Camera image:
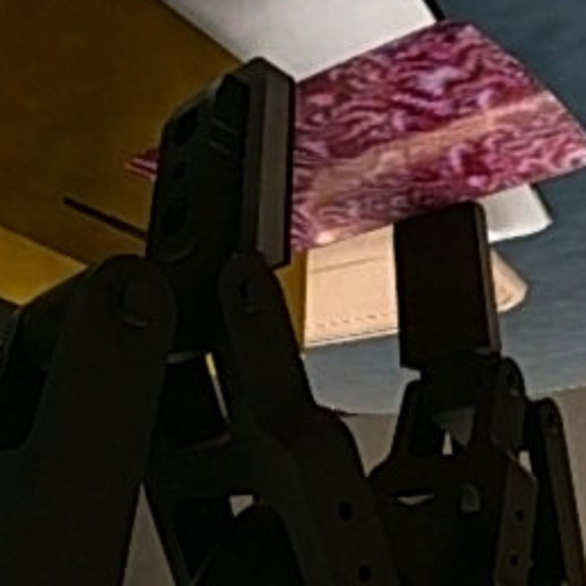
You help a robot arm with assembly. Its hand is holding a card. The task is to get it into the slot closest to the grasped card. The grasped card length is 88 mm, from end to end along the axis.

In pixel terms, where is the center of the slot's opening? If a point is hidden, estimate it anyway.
(149, 238)
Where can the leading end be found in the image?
(215, 211)
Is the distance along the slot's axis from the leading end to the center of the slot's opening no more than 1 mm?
no
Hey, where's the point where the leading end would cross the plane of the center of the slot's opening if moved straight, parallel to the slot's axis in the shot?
(142, 241)
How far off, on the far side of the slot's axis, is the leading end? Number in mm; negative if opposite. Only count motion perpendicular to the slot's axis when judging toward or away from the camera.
-2.9
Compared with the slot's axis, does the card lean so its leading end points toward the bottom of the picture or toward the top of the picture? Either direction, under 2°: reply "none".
none
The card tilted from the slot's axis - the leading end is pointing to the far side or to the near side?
far side
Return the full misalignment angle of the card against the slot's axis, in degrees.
6.2°
